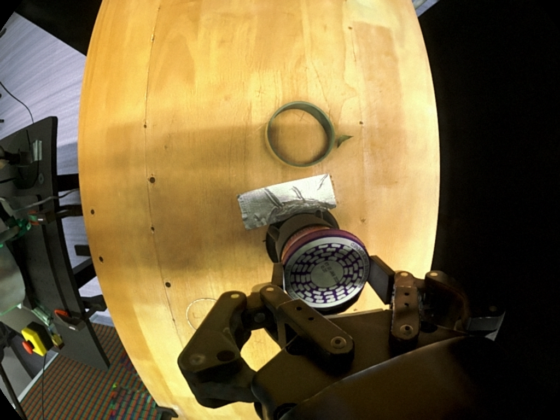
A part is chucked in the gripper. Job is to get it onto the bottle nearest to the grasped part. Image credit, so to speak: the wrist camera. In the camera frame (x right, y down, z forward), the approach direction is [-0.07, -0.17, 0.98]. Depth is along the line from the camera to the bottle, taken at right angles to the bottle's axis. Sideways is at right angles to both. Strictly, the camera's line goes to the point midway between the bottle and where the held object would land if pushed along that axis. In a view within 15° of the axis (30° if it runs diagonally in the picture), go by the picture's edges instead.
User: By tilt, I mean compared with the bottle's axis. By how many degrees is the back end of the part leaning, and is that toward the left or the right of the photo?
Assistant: 8.5°, toward the left.

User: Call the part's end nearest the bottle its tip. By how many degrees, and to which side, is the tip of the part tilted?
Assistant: 8.5° to the right

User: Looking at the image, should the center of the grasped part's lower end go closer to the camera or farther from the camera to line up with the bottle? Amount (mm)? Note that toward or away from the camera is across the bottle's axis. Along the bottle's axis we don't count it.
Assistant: 26.2 mm farther

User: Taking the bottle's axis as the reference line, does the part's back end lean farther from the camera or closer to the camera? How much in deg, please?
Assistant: 7.3° farther

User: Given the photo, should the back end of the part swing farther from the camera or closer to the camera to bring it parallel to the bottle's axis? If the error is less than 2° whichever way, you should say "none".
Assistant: Closer
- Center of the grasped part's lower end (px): (325, 268)
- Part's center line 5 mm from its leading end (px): (326, 272)
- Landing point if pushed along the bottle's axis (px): (321, 262)
